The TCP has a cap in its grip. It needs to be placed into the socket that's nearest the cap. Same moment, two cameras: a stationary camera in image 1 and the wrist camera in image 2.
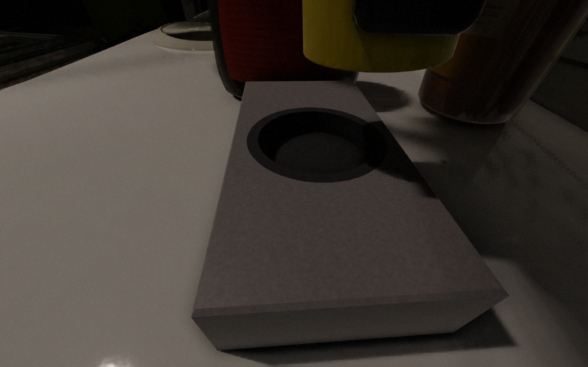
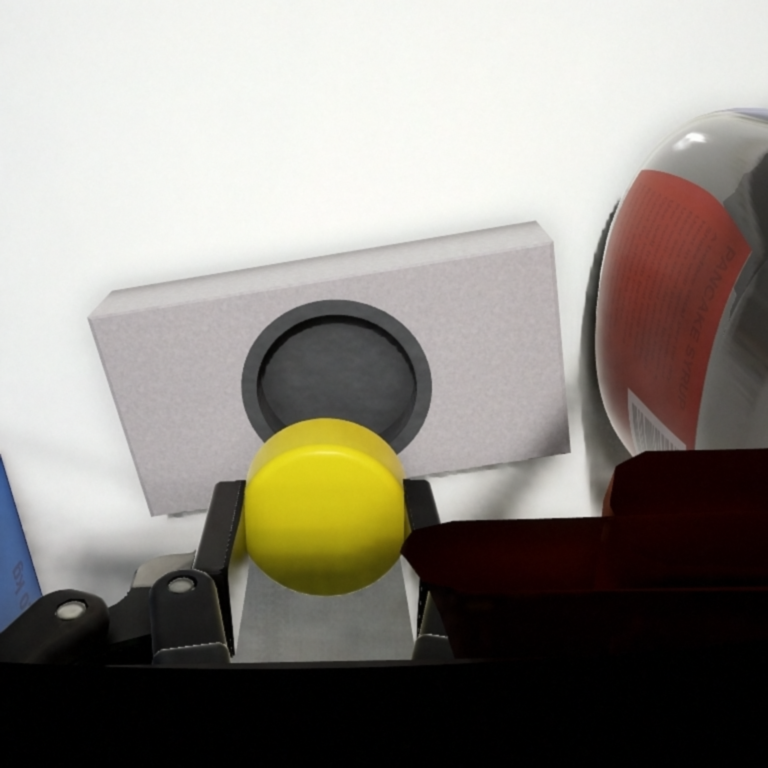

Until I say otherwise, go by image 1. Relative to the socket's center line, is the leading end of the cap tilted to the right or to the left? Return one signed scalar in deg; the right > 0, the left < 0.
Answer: 3.6
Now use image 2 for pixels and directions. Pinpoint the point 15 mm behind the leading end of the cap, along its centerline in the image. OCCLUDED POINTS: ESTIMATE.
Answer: [323, 523]
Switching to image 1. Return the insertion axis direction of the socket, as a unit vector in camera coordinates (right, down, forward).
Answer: [-0.02, 0.74, 0.67]
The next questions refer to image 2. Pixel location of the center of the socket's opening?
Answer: [336, 390]
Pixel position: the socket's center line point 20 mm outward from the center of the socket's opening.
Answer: [334, 422]
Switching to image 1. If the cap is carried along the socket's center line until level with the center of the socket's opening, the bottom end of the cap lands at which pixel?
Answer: [353, 141]
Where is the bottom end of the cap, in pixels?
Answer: [373, 50]
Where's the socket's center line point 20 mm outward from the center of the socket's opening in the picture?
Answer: [320, 82]
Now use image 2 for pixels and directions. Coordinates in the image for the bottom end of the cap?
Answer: [326, 492]
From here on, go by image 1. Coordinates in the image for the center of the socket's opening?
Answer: [315, 136]
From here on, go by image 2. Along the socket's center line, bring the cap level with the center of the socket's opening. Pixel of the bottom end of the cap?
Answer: [331, 436]
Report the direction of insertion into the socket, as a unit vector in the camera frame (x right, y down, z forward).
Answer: [-0.02, -0.40, 0.92]
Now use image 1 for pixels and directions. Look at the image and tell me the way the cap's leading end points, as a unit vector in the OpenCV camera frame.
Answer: [0.05, 0.74, 0.68]
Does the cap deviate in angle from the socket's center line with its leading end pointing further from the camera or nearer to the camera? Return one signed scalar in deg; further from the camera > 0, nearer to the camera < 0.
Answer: 1.0
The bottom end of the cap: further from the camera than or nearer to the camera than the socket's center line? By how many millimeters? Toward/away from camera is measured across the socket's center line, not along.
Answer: 0 mm
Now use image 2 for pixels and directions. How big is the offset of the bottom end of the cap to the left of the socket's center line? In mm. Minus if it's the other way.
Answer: 1
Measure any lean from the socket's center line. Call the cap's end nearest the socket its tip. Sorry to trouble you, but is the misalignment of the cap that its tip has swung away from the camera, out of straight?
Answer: Yes
